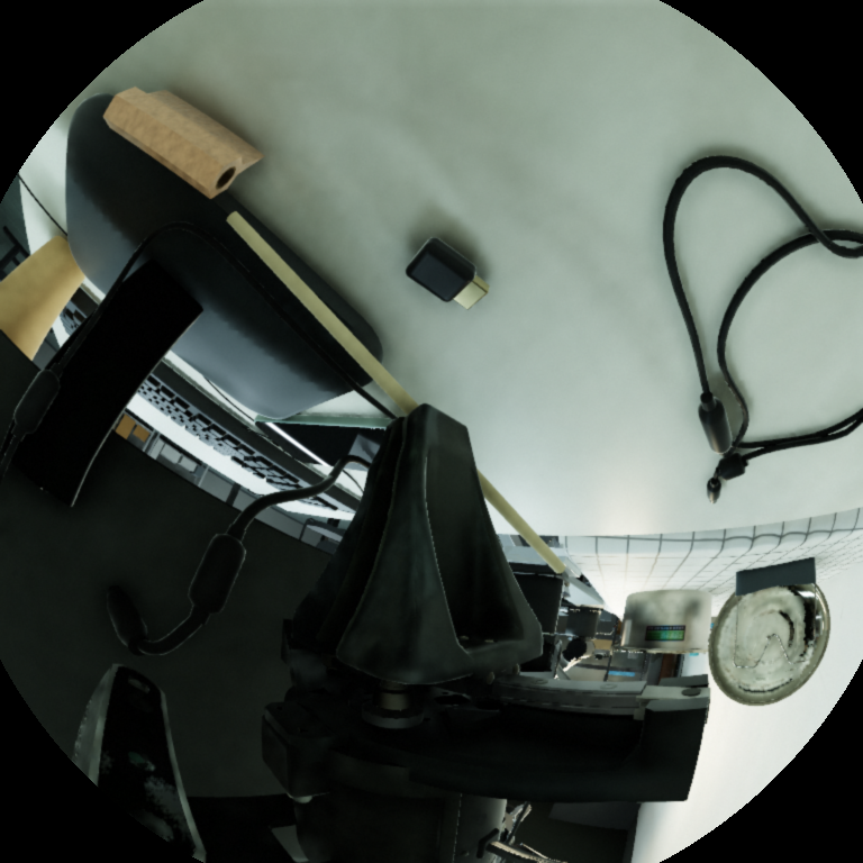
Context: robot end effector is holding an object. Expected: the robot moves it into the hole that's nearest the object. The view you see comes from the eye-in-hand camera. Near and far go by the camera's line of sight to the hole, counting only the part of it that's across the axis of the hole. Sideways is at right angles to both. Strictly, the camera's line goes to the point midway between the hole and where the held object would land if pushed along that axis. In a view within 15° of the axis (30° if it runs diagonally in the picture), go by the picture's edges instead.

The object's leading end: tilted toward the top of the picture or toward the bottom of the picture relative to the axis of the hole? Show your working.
Leading end at (232, 216)
50 mm back along its center line: (332, 324)
If it were straight, that would be at (347, 308)
The difference has a component of 19.4 px toward the bottom of the picture
At about 3.22 px/mm, that's 19.4 / 3.22 = 6.0 mm
Its back end leans asin(6.0 / 50) = 7° that way, so its leading end points toward the top of the picture
Answer: Up
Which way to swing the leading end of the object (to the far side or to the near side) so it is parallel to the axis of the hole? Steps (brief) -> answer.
If it were straight, the object would be seen about 72° from end-on
It's seen about 60° from end-on
Its back end leans 72 - 60 = 12° to the near side, so its leading end points to the far side
Answer: Near side
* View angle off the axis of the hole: 67°
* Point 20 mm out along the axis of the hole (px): (269, 210)
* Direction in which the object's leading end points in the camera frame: [-0.64, -0.69, -0.34]
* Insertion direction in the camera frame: [-0.68, -0.52, -0.53]
